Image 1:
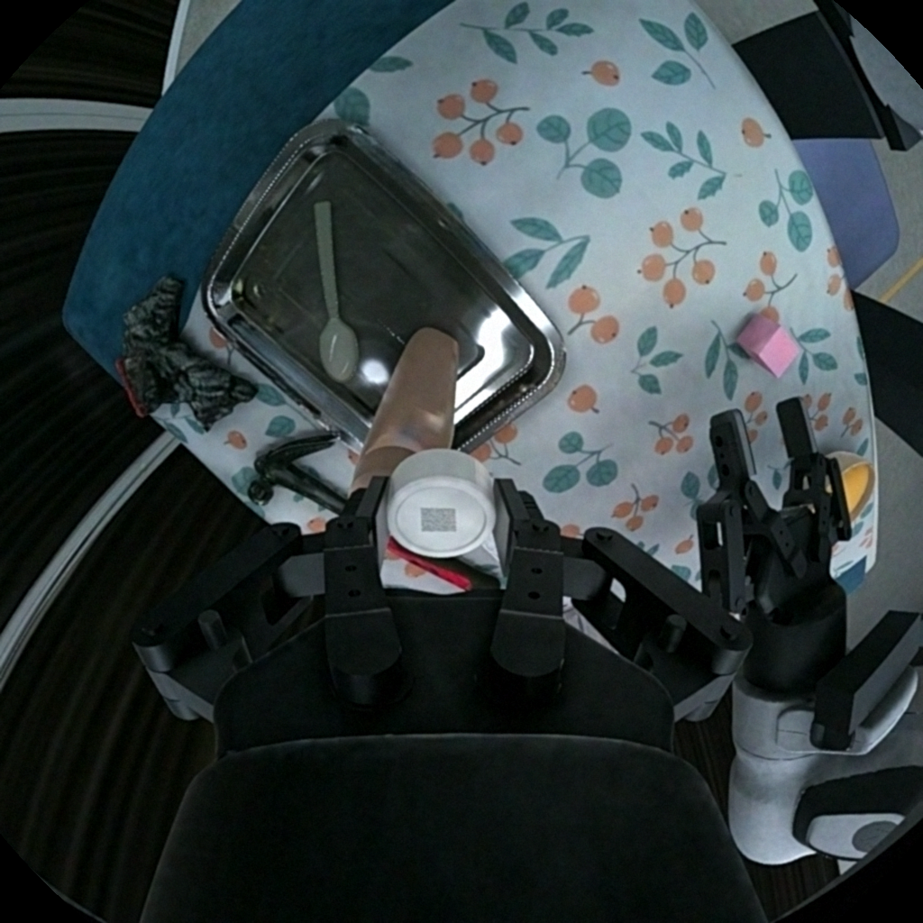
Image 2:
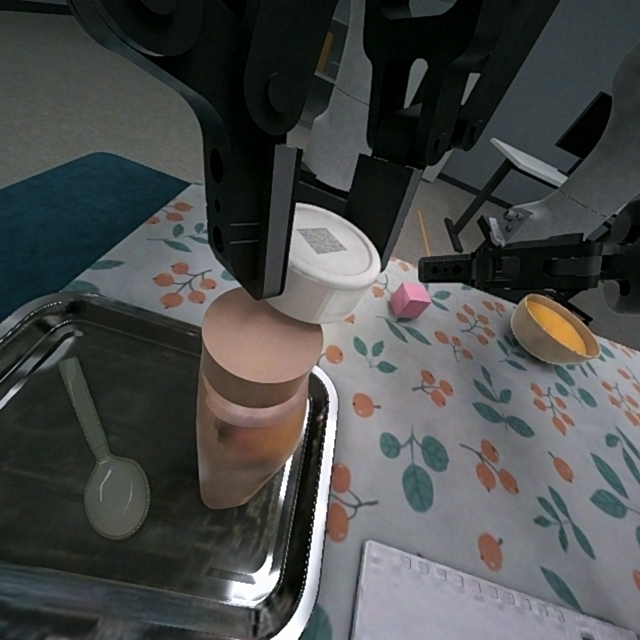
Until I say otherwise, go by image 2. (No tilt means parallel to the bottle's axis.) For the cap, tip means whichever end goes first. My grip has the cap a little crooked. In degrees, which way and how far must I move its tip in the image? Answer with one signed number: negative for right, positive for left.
-3°
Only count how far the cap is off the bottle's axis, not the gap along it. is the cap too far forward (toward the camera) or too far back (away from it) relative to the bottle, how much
too far back, 23.9 mm
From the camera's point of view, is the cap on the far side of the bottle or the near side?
The far side
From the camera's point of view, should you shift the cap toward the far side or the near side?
The near side
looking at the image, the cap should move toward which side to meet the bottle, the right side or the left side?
the left side
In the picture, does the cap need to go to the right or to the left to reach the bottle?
It needs to go to the left.
